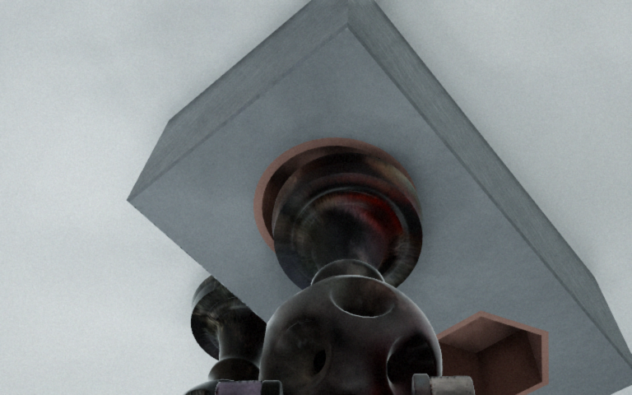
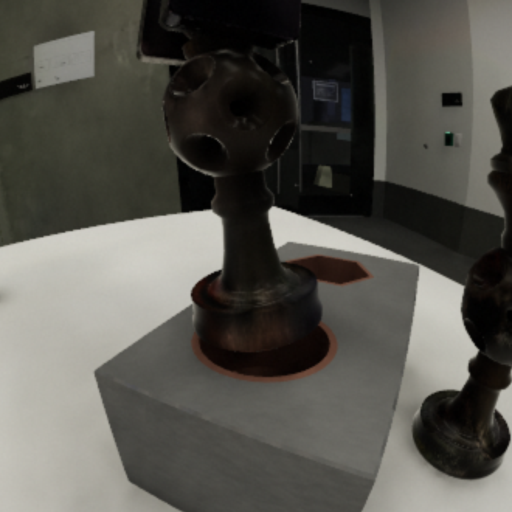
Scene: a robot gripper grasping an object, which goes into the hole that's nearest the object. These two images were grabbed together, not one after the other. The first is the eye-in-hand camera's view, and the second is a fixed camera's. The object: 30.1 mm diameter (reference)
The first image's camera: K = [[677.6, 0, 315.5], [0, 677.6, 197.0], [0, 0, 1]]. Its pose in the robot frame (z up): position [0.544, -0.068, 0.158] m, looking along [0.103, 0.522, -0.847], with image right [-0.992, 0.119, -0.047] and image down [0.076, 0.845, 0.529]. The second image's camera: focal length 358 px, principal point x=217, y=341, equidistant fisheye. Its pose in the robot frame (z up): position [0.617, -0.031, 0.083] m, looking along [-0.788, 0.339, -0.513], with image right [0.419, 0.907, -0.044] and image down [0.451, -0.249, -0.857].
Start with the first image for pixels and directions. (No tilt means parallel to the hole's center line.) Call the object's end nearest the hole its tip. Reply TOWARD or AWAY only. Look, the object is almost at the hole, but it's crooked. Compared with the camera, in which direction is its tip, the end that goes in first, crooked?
AWAY
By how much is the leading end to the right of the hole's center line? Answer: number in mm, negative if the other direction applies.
+2.4
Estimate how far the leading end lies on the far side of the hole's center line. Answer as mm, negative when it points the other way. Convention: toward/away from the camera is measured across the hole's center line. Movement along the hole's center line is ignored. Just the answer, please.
-0.7
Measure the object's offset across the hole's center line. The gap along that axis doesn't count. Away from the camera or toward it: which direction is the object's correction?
Away from the camera.
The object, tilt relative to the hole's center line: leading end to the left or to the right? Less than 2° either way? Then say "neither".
neither
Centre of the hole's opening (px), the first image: x=335, y=211
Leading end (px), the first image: x=347, y=220
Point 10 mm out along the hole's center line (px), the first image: x=334, y=239
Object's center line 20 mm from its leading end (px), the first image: x=348, y=271
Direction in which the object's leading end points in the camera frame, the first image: [0.03, -0.42, 0.91]
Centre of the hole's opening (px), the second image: x=264, y=337
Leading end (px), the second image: x=257, y=317
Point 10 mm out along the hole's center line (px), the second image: x=265, y=298
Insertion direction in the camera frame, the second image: [0.04, 0.86, 0.51]
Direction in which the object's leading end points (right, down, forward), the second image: [0.16, 0.84, 0.52]
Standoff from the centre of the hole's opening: 4.2 mm
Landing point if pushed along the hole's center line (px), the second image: x=257, y=333
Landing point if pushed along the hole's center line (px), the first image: x=347, y=208
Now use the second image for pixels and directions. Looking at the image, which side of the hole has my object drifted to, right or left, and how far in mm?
Left, 1.7 mm
